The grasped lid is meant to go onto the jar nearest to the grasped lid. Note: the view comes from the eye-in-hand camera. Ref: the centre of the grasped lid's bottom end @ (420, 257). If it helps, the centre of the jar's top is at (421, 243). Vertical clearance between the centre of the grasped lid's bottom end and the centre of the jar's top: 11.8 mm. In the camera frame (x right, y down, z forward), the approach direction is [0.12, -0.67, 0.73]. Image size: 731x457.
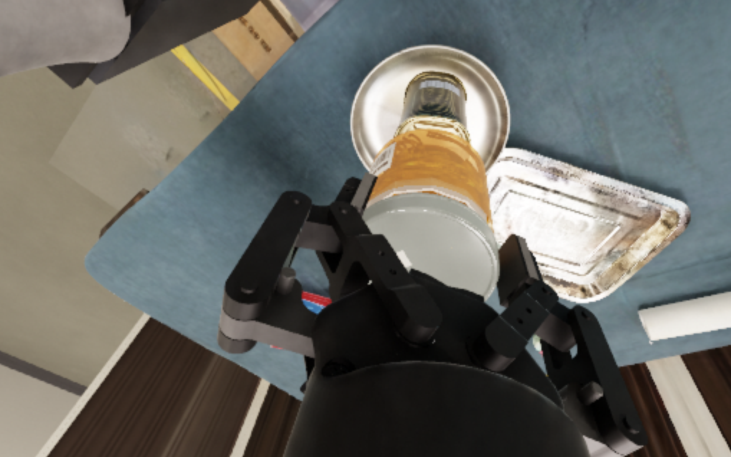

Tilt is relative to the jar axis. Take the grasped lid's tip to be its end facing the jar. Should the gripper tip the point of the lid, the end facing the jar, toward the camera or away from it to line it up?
Toward the camera
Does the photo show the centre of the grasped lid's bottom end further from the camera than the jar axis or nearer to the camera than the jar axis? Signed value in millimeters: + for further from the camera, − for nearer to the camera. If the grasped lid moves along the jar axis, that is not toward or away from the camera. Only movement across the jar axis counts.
0.1
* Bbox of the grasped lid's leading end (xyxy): [346, 192, 497, 307]
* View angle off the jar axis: 43 degrees
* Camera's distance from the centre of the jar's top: 20.7 cm
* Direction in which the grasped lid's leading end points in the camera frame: [0.14, -0.62, 0.77]
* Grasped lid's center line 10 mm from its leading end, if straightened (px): (419, 270)
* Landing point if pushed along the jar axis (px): (421, 243)
